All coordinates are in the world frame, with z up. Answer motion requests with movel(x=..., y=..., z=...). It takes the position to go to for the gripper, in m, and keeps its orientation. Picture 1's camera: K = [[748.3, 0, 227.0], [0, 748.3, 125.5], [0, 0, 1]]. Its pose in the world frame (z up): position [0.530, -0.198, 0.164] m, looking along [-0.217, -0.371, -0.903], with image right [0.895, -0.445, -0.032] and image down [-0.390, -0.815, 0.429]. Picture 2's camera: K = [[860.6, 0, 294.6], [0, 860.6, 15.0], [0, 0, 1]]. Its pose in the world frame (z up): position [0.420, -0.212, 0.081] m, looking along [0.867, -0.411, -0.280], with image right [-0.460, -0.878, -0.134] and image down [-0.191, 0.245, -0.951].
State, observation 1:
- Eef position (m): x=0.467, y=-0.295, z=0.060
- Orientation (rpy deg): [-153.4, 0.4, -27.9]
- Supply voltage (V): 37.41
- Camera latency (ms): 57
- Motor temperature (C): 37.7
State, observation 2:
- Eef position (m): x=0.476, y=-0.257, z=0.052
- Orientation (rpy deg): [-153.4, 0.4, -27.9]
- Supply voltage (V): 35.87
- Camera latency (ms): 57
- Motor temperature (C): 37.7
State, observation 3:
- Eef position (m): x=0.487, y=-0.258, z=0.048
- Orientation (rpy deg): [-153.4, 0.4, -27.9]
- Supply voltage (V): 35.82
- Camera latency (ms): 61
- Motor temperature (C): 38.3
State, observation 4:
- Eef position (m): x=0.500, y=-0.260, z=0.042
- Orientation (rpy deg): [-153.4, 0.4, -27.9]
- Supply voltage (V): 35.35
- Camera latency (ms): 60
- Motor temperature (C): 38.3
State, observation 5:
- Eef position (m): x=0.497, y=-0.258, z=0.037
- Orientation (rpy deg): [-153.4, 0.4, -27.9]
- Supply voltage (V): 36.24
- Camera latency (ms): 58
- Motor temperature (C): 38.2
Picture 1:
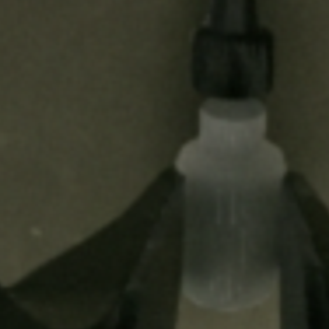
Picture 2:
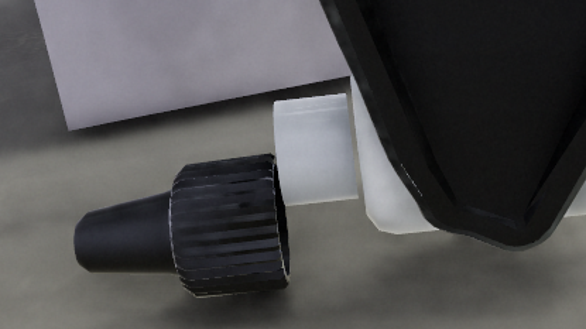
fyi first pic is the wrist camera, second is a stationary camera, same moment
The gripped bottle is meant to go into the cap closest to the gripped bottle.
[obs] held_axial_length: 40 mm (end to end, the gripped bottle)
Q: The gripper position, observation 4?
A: x=0.500, y=-0.260, z=0.042
